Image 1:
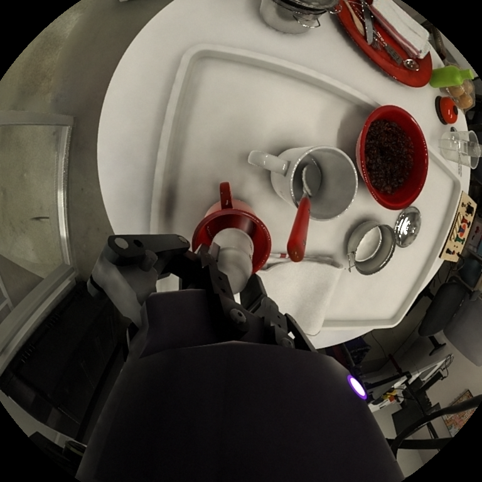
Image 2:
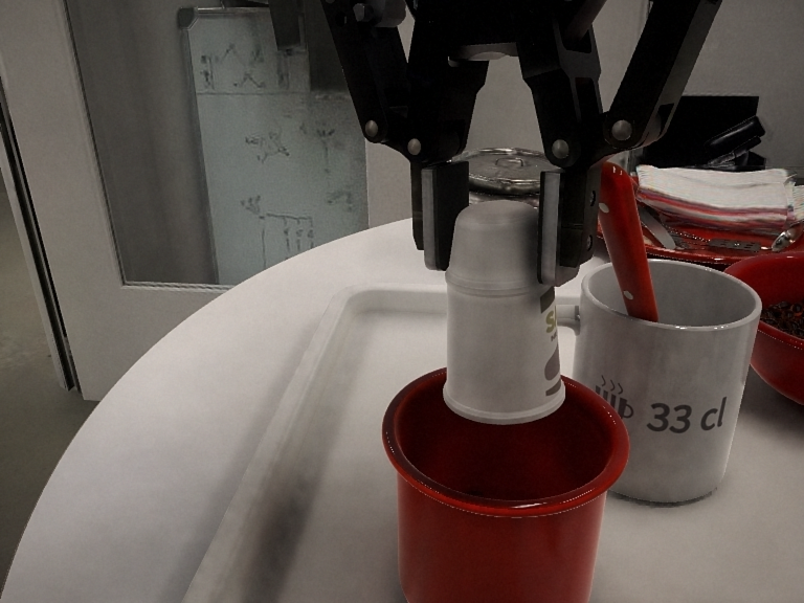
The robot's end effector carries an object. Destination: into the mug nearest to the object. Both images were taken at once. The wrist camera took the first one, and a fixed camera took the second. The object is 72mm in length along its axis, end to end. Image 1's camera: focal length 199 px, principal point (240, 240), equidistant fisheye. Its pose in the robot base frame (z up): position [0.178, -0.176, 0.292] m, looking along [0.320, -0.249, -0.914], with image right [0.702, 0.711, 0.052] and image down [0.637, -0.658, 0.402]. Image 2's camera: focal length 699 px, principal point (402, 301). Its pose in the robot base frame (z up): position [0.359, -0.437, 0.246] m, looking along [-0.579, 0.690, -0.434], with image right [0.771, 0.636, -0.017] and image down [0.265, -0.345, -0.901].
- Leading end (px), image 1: (232, 248)
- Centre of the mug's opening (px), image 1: (231, 248)
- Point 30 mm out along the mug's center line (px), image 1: (232, 261)
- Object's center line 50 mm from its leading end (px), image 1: (229, 269)
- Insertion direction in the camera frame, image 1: [-0.05, -0.40, 0.91]
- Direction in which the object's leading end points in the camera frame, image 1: [0.00, -0.32, 0.95]
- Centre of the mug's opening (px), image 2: (504, 424)
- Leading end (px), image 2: (503, 393)
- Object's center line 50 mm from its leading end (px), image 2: (499, 268)
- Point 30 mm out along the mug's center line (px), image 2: (507, 355)
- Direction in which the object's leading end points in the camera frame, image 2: [0.08, 0.93, 0.36]
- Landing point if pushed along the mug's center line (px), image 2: (502, 416)
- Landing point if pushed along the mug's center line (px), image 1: (232, 244)

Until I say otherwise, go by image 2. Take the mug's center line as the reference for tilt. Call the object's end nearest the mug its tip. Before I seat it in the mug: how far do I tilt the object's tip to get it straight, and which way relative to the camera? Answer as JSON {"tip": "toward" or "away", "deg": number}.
{"tip": "away", "deg": 4}

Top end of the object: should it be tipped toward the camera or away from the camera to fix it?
toward

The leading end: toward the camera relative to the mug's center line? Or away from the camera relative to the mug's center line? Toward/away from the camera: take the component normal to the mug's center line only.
Away

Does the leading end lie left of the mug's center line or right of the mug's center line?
Left

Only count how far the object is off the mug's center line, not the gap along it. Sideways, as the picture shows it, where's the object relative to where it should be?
Too far left

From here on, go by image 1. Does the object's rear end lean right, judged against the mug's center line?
No

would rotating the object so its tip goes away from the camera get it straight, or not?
no

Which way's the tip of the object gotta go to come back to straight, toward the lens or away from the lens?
Toward
